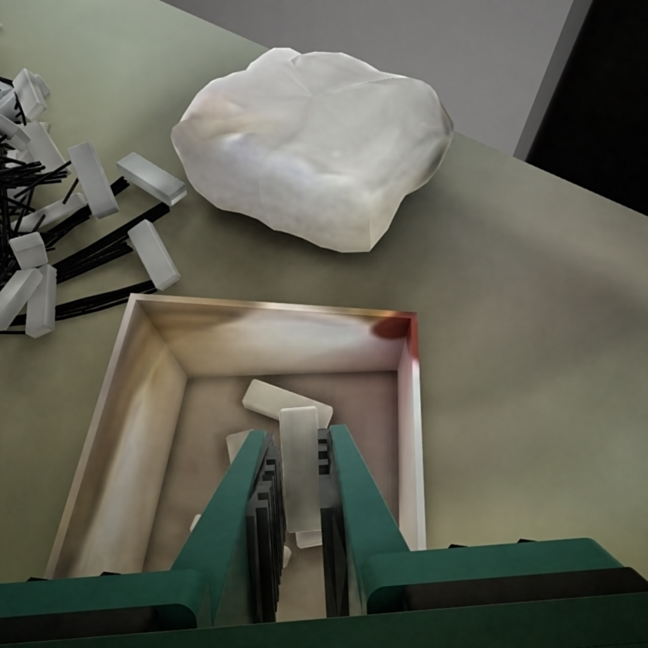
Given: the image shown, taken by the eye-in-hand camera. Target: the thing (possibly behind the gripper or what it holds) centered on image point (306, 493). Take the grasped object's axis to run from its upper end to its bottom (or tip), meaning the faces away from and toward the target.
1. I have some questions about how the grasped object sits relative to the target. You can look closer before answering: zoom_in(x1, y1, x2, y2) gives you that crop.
zoom_in(210, 310, 440, 540)
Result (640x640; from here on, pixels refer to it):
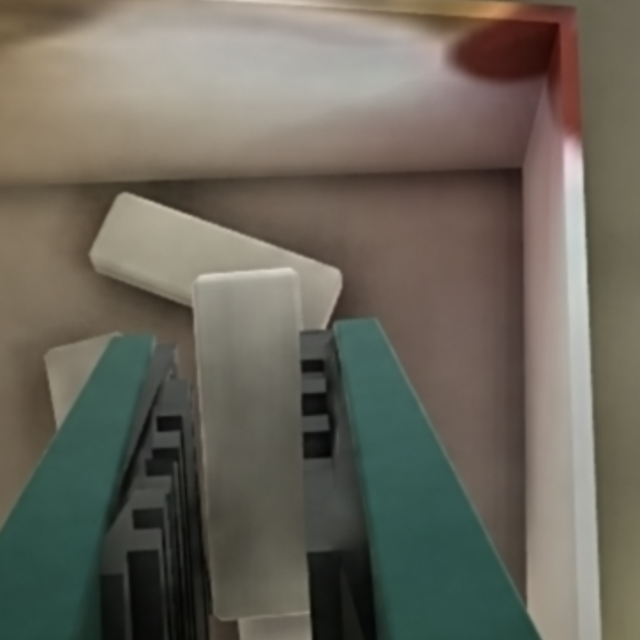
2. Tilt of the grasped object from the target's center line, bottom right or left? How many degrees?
left, 2 degrees
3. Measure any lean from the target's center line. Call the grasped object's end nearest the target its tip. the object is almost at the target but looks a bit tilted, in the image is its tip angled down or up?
its tip is angled up.
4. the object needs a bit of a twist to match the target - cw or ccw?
ccw
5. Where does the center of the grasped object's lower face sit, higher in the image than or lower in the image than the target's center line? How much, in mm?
higher, 0.9 mm
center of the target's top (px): [267, 509]
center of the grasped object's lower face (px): [258, 434]
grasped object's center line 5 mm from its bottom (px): [256, 442]
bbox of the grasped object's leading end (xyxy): [195, 267, 323, 607]
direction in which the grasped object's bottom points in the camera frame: [-0.01, 0.12, 0.99]
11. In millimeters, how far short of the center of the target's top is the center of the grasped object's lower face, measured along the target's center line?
Unclear when looking along the axis: about 27 to 46 mm. A side view would settle it.
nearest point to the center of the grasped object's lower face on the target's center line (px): [249, 443]
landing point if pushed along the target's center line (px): [275, 502]
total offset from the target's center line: 1.3 mm
